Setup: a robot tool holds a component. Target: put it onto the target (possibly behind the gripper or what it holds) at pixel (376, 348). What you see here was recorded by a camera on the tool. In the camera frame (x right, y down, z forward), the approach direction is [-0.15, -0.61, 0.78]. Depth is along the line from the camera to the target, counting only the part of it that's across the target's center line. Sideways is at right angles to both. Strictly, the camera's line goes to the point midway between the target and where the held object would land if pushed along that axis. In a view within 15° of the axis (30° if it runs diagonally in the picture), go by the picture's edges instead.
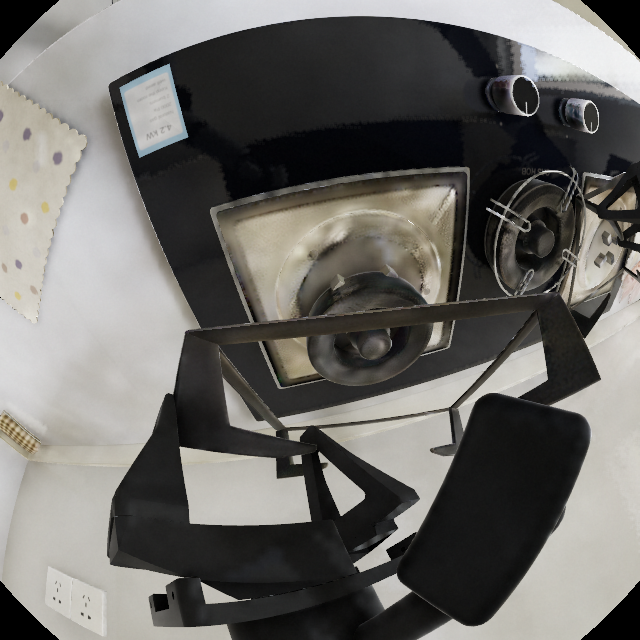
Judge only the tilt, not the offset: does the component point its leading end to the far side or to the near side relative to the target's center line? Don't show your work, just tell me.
Near side
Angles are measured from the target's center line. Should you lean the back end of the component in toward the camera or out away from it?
toward
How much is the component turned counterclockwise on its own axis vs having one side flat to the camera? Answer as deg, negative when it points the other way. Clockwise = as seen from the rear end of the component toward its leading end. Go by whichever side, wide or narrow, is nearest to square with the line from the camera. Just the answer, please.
-8
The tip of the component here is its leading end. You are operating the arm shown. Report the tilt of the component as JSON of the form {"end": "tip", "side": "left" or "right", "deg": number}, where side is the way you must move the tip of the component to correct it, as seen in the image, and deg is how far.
{"end": "tip", "side": "left", "deg": 11}
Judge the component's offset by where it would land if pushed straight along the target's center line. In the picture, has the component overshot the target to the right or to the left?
It has overshot to the left.
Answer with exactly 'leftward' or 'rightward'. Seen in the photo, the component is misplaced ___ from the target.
leftward
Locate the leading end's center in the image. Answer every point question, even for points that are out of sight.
(378, 389)
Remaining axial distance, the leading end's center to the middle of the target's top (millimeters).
44.1 mm
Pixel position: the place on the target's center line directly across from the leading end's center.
(391, 385)
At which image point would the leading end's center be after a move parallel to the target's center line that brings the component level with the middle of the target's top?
(364, 352)
